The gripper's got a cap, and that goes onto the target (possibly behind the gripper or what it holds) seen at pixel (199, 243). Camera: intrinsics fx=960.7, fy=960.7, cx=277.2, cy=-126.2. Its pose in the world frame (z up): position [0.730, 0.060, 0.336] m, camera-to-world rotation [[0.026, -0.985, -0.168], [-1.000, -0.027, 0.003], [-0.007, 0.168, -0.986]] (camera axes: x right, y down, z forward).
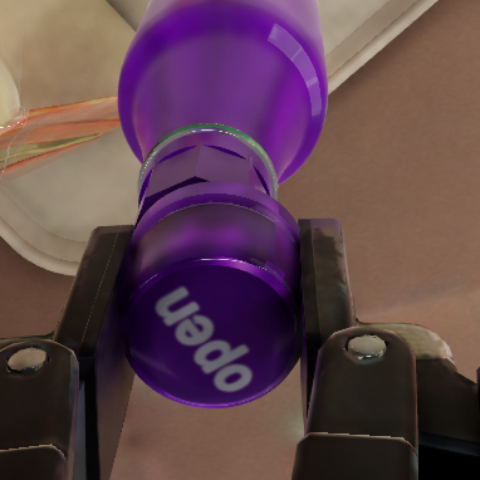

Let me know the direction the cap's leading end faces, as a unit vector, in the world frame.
[0.10, 0.01, -0.99]
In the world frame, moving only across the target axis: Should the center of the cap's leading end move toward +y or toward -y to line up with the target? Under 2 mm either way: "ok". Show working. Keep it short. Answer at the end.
Move to the right ≈ -3.4 mm, along [-0.11, -0.99, 0.00]
Move away from the viewer ≈ 0.0 mm, along [-0.99, 0.11, 0.00]
y: -3.4 × -0.99 + 0.0 × 0.11 = 3.4 mm
So: +y
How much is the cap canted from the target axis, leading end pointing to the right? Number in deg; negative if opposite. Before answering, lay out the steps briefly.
Leading end at (218, 259)
10 mm back along its center line: (214, 301)
If it were straight, that would be at (213, 296)
The difference has a component of 1.7 px to the right
At about 6.5 px/mm, that's 1.7 / 6.5 = 0.3 mm
Its back end leans asin(0.3 / 10) = 2° that way, so its leading end points to the left
So: -2
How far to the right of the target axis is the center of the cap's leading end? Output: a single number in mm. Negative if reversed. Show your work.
Leading end at (218, 259), target at (199, 243)
Gap along the axis ≈ 4.0 mm
Pushed straight on, it lands at (219, 245)
Its miss has a component of 20.2 px to the right
Scale that way ≈ 5.95 px/mm
Offset = 20.2 / 5.95 = 3.4 mm
So: 3.4
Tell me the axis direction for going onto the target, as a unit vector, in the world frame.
[0.00, 0.00, -1.00]
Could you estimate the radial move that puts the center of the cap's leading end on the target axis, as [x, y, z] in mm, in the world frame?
[0.4, 3.4, 0.0]
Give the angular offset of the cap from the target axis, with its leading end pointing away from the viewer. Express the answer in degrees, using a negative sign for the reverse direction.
-6
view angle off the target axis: 31 degrees
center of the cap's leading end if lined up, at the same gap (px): (197, 256)
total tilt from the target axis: 6 degrees
